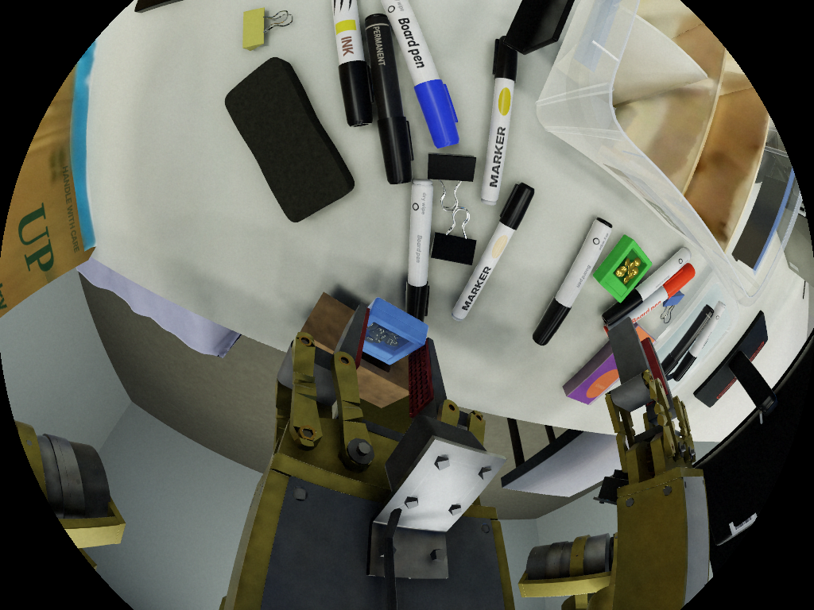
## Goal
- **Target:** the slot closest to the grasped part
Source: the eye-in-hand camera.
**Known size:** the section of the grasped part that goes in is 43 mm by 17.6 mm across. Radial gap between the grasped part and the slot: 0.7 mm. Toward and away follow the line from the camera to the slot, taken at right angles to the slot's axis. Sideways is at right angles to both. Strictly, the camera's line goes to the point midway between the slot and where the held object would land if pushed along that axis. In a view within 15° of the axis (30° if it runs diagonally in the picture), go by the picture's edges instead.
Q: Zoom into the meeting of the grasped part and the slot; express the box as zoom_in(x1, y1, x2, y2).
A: zoom_in(320, 290, 440, 410)
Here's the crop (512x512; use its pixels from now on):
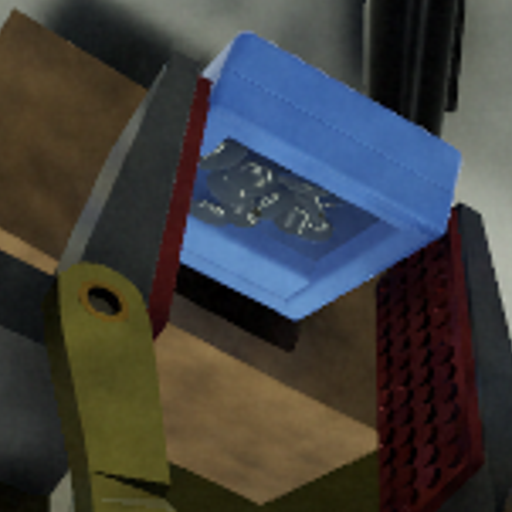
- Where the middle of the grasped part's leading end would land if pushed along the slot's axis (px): [207, 243]
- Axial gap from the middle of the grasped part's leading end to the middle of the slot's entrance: 2.7 mm
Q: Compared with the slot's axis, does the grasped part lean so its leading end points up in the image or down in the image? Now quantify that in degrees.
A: Up, 1 deg
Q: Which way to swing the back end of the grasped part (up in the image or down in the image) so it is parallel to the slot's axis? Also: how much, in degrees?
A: Up, 1 deg
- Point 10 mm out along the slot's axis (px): [232, 242]
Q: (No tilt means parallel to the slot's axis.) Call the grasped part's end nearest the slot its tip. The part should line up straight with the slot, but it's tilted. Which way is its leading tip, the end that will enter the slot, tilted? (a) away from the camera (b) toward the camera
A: a
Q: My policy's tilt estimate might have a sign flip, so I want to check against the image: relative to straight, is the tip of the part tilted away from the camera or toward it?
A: The tip is tilted away from the camera.
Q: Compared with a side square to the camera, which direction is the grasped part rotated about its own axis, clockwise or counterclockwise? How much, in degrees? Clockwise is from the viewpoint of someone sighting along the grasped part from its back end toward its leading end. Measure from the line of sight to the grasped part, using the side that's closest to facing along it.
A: Counterclockwise, 27 deg
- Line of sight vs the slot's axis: 36 deg
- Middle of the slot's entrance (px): [208, 263]
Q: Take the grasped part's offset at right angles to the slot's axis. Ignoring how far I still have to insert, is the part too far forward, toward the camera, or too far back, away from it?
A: It's too far back.
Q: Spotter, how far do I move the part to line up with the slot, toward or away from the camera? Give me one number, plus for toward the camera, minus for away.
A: +3.0 mm
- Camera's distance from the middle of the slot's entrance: 23.2 cm
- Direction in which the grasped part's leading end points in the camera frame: [-0.49, 0.43, 0.76]
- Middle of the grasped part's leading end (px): [213, 238]
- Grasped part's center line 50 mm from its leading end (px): [334, 139]
